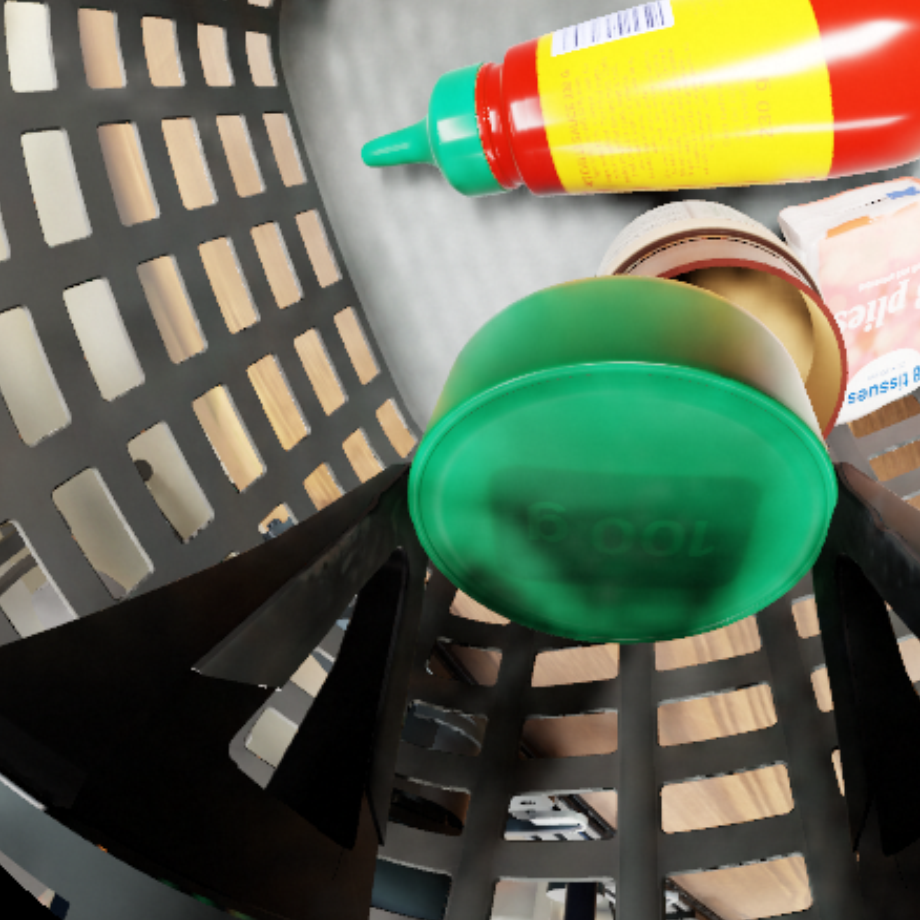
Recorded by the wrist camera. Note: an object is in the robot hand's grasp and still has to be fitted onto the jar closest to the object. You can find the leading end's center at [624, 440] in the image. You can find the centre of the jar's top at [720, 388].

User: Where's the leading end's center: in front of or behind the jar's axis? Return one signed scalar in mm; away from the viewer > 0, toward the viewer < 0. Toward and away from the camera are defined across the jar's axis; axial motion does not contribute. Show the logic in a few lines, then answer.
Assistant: Leading end at [624, 440], jar at [720, 388]
Gap along the axis ≈ 23.8 mm
Pushed straight on, it lands at [626, 387]
Its miss has a component of 13.3 px toward the viewer
Scale that way ≈ 4.12 px/mm
Offset = 13.3 / 4.12 = 3.2 mm
Final answer: -3.2
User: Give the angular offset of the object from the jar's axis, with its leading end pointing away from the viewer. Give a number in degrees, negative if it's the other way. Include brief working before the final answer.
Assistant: Leading end at [624, 440]
20 mm back along its center line: [622, 520]
If it were straight, that would be at [620, 501]
The difference has a component of 20.9 px away from the viewer
At about 5.11 px/mm, that's 20.9 / 5.11 = 4.1 mm
Its tail end leans asin(4.1 / 20) = 12° that way, so its leading end points toward the viewer
Final answer: -12
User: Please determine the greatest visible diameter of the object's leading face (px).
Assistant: 363 px
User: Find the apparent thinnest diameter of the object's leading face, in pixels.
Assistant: 278 px
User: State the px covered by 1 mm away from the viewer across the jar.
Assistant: 4.1
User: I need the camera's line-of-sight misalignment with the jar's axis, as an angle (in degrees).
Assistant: 25°
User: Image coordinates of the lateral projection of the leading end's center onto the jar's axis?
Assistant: [735, 440]
